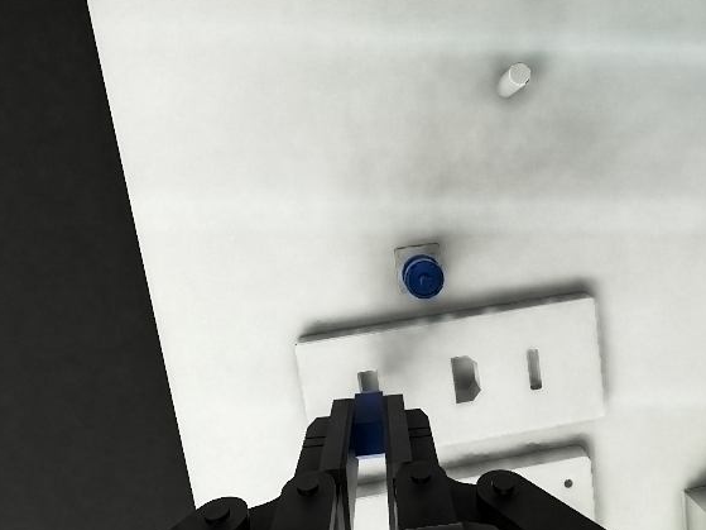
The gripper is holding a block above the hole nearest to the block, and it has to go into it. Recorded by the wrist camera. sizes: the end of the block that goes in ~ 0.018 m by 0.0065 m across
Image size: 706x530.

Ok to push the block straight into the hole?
Not yet. Tilt the block's tail end 12° farther from the camera, pivoting on its leading end. Twist it 4° counterclockwise, as seen from its tail end. Shift the block 0.7 mm left and 1.8 mm closer to the camera. Then slide it straight in.
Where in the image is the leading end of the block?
(371, 416)
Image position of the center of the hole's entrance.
(370, 395)
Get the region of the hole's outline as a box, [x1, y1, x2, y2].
[356, 369, 384, 421]
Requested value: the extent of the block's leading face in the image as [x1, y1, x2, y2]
[360, 390, 382, 444]
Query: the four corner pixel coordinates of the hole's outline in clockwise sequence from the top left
(356, 372), (376, 369), (384, 417), (364, 421)
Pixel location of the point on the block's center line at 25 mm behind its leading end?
(369, 437)
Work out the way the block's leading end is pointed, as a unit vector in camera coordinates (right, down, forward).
[-0.09, 0.09, 0.99]
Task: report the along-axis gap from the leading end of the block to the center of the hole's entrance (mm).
13.9 mm
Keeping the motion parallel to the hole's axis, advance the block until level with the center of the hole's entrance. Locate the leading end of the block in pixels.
(372, 400)
